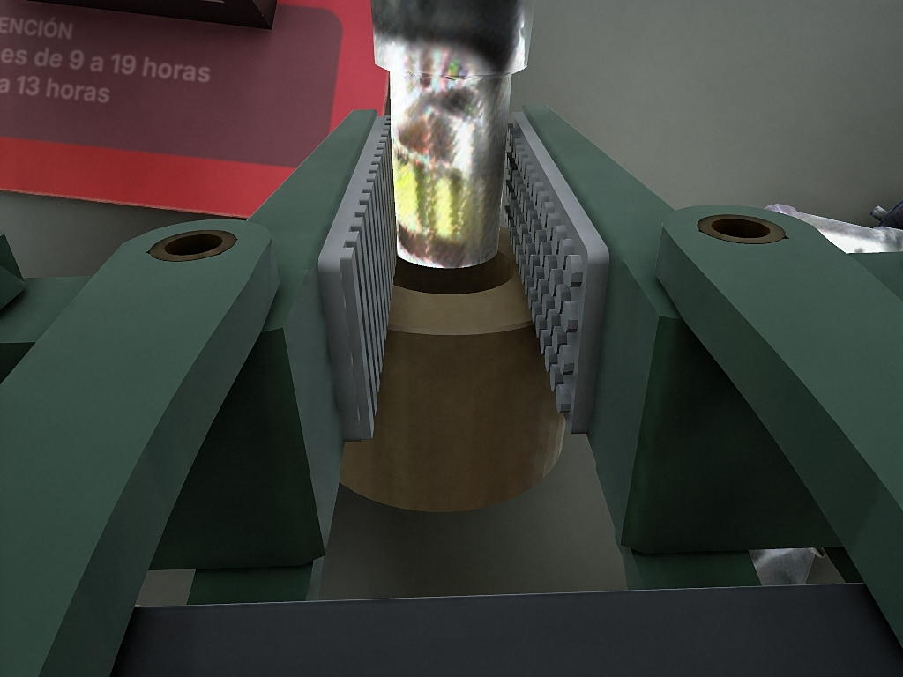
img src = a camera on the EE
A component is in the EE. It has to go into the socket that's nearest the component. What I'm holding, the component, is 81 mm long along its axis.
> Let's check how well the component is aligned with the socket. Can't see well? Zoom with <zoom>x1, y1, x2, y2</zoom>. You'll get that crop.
<zoom>260, 0, 760, 500</zoom>
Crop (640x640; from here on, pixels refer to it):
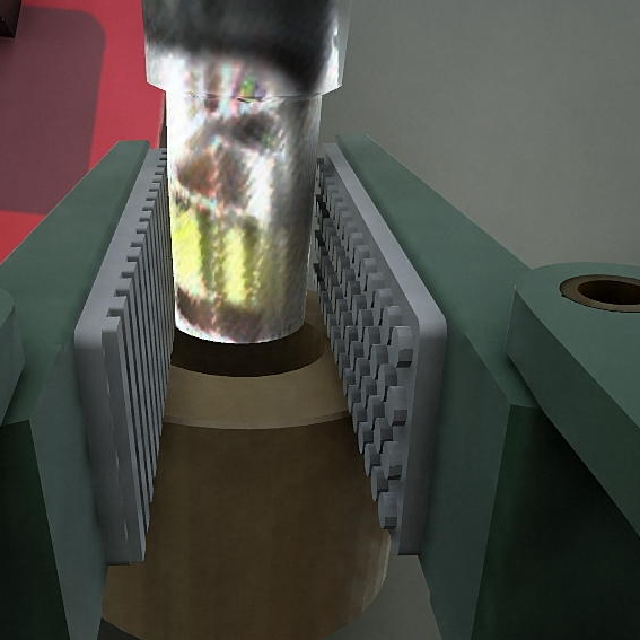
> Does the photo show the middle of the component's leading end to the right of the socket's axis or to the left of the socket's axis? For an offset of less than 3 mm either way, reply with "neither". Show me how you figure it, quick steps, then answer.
Leading end at [237, 316], socket at [234, 337]
Gap along the axis ≈ 0.9 mm
Pushed straight in, it lands at [237, 322]
Its miss has a component of 2.5 px to the right
Scale that way ≈ 6.74 px/mm
Offset = 2.5 / 6.74 = 0.4 mm
=> neither
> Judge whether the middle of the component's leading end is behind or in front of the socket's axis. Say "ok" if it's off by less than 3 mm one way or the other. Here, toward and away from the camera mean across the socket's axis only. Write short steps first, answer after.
Leading end at [237, 316], socket at [234, 337]
Gap along the axis ≈ 0.9 mm
Pushed straight in, it lands at [237, 322]
Its miss has a component of 15.6 px away from the viewer
Scale that way ≈ 2.48 px/mm
Offset = 15.6 / 2.48 = 6.3 mm
=> behind
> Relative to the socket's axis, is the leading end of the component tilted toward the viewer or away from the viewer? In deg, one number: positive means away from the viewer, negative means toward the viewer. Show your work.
If it were straight, the component would be seen about 70° from end-on
It's seen about 69° from end-on
Its tail end leans 70 - 69 = 1° toward the viewer, so its leading end points away from the viewer
=> 1
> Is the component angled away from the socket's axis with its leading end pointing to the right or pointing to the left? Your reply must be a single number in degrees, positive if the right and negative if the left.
1
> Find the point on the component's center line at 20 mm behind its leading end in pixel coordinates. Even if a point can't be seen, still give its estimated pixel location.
[240, 181]
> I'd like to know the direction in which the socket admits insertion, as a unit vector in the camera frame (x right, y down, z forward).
[-0.04, 0.87, 0.48]
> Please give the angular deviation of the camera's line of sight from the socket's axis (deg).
68
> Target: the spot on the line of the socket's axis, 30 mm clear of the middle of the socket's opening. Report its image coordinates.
[241, 116]
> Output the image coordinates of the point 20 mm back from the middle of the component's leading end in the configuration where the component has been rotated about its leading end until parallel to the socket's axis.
[241, 180]
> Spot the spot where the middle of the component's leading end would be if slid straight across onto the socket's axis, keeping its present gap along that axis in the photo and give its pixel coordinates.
[234, 331]
